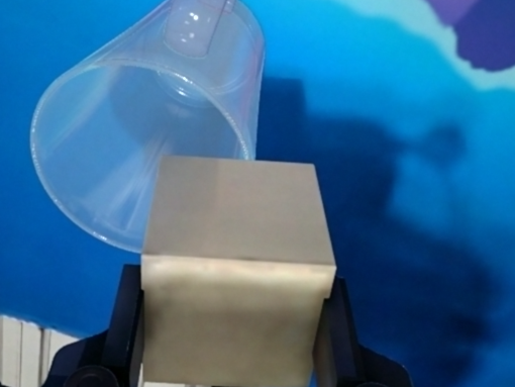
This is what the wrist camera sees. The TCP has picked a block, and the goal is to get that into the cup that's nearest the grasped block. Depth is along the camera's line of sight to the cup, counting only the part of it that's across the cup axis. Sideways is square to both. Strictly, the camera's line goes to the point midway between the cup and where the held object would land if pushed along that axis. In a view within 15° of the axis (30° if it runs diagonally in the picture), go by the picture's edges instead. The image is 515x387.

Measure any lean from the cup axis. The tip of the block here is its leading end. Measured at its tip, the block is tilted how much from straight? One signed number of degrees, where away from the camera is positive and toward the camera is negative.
+4°
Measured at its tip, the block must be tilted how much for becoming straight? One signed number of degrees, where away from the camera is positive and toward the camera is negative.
-4°
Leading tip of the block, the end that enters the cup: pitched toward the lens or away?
Away
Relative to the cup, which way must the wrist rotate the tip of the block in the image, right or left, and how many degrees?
Right, 9 degrees
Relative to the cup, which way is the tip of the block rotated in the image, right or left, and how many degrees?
Left, 9 degrees
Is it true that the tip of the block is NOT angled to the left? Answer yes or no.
no
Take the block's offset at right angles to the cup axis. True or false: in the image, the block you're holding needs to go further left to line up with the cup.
True
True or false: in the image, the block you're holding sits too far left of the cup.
False
